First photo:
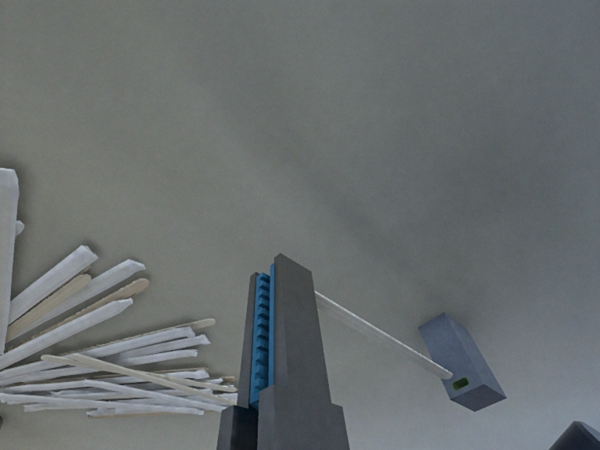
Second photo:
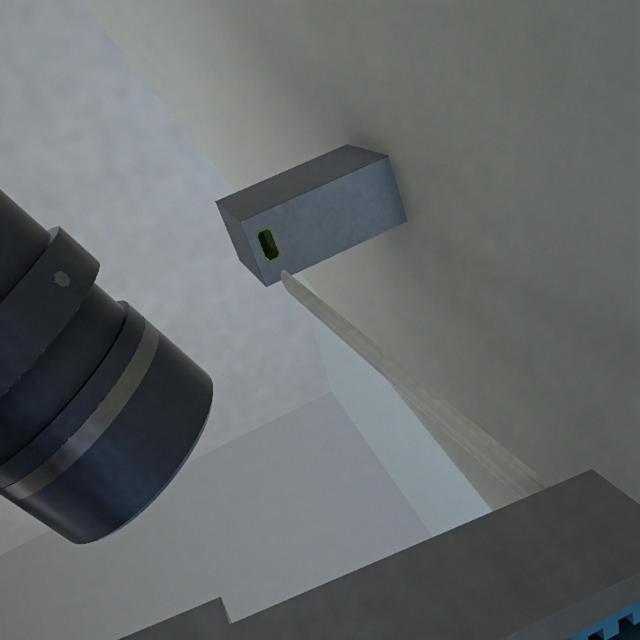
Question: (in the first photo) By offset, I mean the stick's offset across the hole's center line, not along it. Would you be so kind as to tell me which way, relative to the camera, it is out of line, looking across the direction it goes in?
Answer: Toward the camera
